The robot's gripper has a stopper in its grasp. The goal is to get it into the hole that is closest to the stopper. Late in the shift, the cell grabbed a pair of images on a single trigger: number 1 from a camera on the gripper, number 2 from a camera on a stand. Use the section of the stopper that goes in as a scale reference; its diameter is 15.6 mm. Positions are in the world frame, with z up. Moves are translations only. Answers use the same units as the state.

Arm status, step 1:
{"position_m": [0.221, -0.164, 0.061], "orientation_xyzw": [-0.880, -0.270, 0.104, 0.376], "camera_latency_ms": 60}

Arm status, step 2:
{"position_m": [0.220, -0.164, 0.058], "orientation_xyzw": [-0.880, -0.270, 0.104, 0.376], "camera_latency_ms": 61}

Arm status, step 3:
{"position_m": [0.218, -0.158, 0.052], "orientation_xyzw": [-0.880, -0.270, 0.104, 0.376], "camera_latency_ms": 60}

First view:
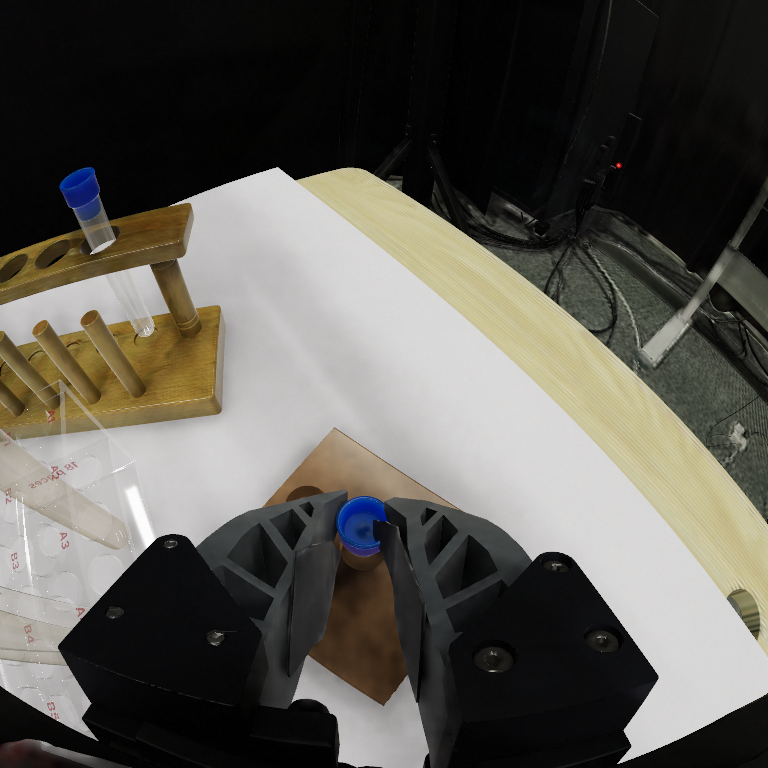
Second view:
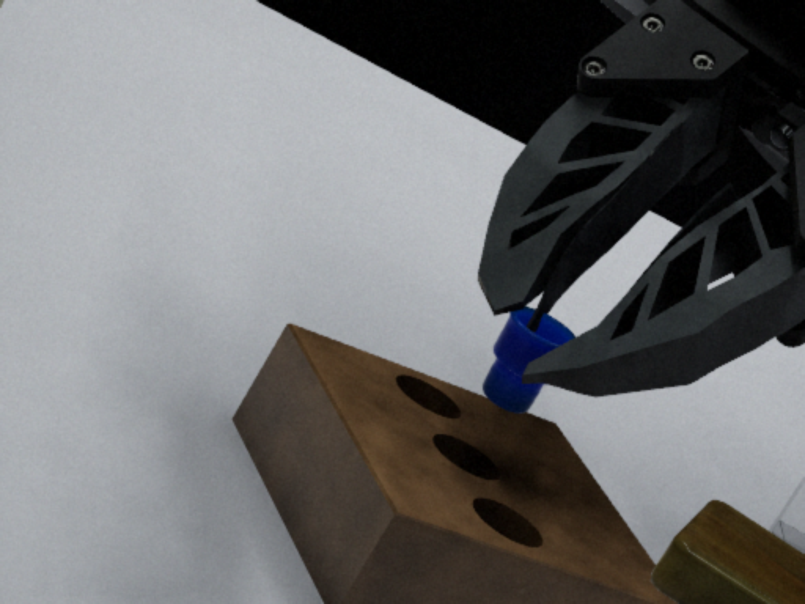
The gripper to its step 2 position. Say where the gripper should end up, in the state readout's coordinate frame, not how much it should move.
[0.220, -0.164, 0.058]

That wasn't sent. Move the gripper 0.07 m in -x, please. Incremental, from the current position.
[-0.070, 0.000, 0.000]

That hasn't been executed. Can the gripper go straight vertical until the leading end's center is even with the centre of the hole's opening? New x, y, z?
[0.218, -0.158, 0.037]
